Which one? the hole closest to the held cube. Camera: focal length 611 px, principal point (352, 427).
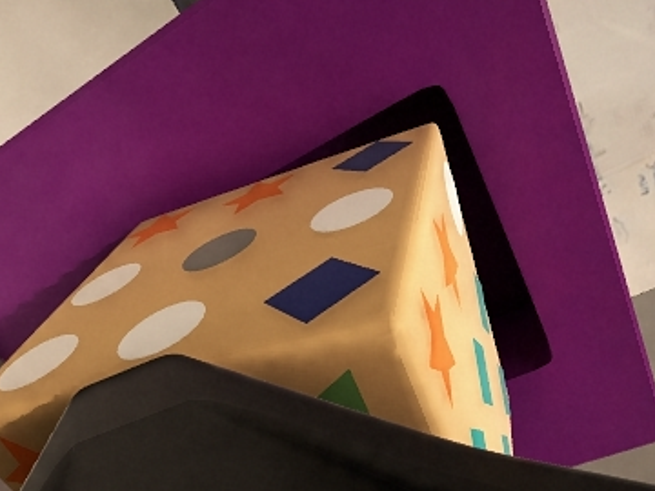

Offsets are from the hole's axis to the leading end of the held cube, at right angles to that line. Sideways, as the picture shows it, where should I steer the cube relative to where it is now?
Further right
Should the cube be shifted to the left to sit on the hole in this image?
No
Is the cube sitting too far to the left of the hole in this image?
Yes
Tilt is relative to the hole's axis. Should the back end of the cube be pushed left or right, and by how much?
Right, 5°
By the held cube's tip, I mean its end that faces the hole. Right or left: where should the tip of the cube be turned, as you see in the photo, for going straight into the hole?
left
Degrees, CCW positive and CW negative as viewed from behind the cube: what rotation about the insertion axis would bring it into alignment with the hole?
8°
